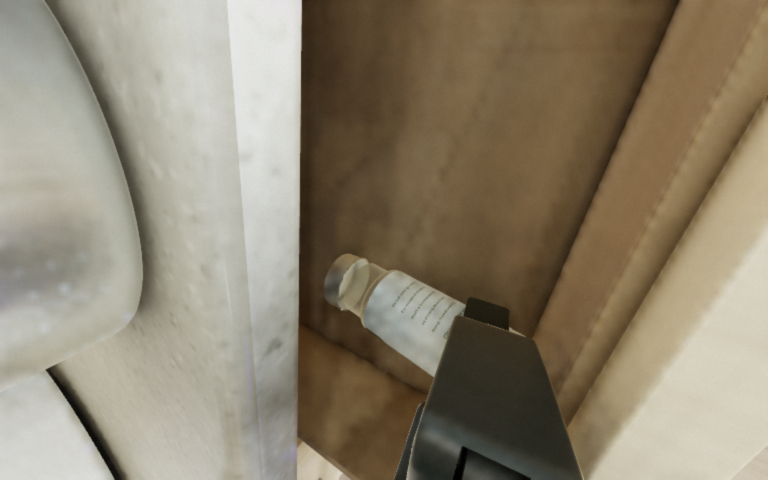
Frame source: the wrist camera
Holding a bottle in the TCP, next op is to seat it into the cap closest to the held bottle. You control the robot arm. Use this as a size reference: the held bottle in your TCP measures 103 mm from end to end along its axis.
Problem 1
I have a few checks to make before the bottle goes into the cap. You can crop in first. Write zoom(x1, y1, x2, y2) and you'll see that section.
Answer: zoom(290, 180, 500, 390)
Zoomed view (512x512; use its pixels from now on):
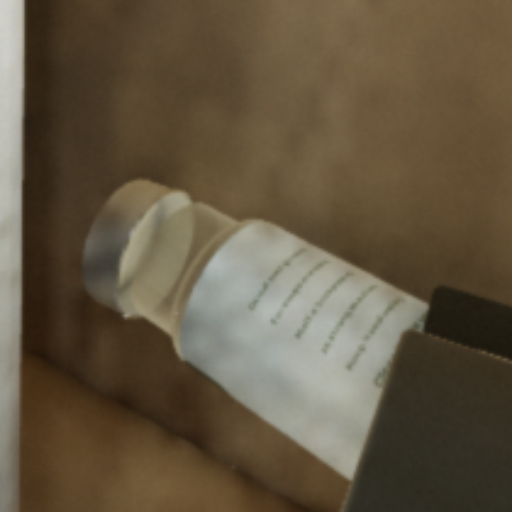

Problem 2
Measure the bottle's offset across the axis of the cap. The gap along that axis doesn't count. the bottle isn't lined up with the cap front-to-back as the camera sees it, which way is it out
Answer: forward, toward the camera

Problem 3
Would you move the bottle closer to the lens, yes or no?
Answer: No

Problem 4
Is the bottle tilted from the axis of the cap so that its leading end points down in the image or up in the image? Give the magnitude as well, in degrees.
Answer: Up, 7 degrees

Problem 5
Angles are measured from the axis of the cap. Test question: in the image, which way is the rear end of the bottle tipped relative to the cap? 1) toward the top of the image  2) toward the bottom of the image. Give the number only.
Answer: 2

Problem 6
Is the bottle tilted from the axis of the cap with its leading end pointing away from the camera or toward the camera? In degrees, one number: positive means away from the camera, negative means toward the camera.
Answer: 7
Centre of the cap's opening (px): [158, 254]
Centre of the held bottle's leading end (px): [177, 260]
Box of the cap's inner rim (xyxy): [117, 191, 193, 317]
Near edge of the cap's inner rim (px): [128, 241]
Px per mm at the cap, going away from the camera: 1.5
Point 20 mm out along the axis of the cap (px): [215, 278]
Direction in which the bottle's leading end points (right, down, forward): [-0.77, -0.35, 0.53]
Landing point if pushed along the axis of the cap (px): [151, 249]
